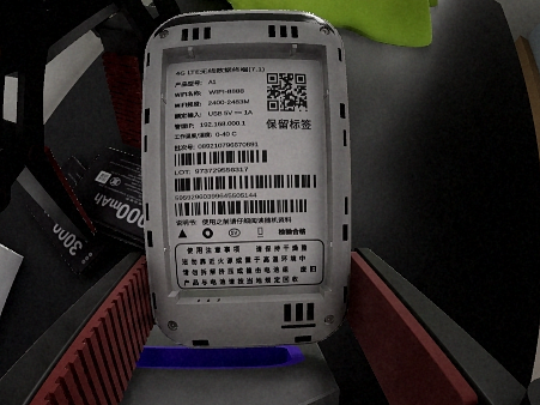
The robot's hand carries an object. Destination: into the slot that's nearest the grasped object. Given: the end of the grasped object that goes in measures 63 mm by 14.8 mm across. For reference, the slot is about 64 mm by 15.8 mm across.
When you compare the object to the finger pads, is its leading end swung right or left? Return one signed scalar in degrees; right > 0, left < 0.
1
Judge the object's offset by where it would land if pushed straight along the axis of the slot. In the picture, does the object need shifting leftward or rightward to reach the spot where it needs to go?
It needs shifting leftward.
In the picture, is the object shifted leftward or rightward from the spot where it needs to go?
It's shifted rightward.
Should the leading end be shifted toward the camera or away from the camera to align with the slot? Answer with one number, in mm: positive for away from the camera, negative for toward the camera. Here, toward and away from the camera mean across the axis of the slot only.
8
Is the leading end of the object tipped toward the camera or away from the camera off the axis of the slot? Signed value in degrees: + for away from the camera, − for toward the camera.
0
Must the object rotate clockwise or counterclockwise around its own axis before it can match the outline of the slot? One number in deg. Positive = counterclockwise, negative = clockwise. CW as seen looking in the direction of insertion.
0
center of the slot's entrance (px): (202, 357)
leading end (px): (252, 342)
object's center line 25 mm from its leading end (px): (249, 268)
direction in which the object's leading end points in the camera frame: [0.02, 0.98, 0.19]
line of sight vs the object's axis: 66°
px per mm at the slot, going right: 2.7
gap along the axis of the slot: 8 mm
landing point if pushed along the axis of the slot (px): (253, 365)
